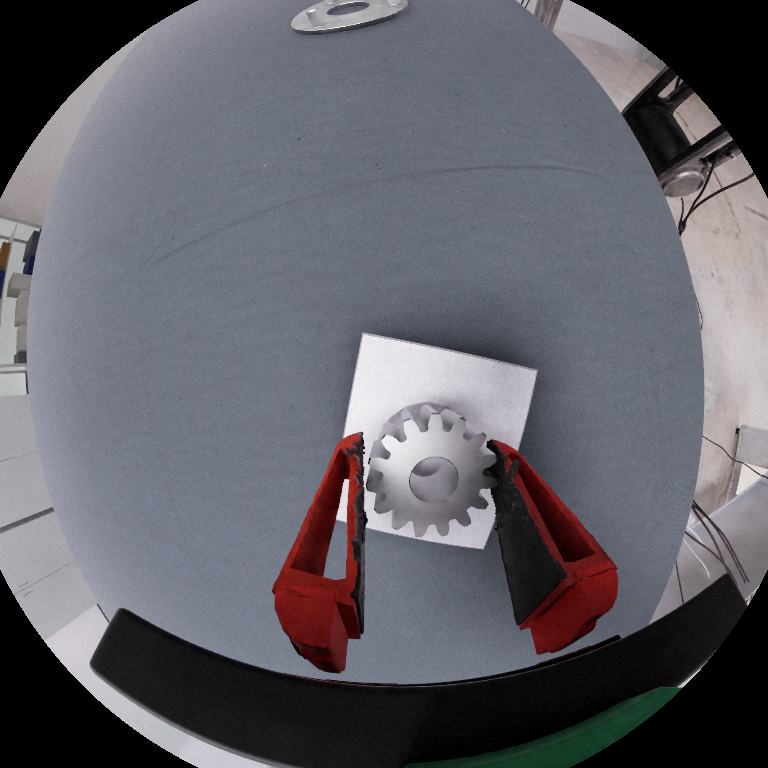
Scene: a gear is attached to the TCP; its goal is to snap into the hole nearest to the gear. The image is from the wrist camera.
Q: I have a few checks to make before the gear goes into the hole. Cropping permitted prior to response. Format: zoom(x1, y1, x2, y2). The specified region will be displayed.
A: zoom(330, 320, 510, 500)
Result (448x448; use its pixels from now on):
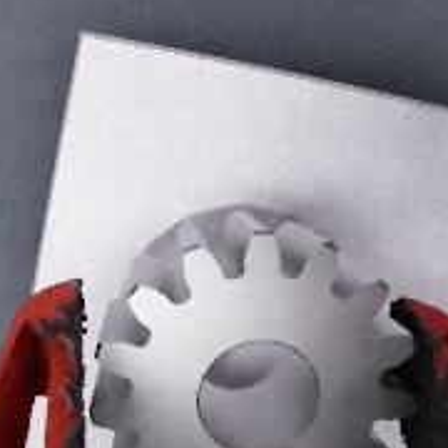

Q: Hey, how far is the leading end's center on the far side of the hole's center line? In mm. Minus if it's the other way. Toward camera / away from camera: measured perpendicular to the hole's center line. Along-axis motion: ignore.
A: -2.2

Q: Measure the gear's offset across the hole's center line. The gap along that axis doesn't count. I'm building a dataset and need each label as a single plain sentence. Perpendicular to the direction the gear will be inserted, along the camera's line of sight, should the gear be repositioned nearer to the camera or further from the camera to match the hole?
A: It should be repositioned further from the camera.

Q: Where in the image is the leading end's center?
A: (236, 344)

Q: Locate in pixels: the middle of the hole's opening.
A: (241, 328)

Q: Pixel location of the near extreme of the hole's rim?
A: (236, 203)

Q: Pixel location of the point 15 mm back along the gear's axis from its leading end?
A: (248, 373)

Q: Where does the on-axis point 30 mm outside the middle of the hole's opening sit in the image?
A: (243, 389)

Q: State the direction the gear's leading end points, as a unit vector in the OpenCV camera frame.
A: [0.02, -0.02, 1.00]

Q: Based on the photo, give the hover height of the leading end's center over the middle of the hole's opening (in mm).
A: 16.1

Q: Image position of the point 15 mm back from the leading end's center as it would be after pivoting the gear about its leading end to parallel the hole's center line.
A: (236, 378)

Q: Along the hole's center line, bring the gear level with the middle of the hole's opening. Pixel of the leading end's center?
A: (235, 316)
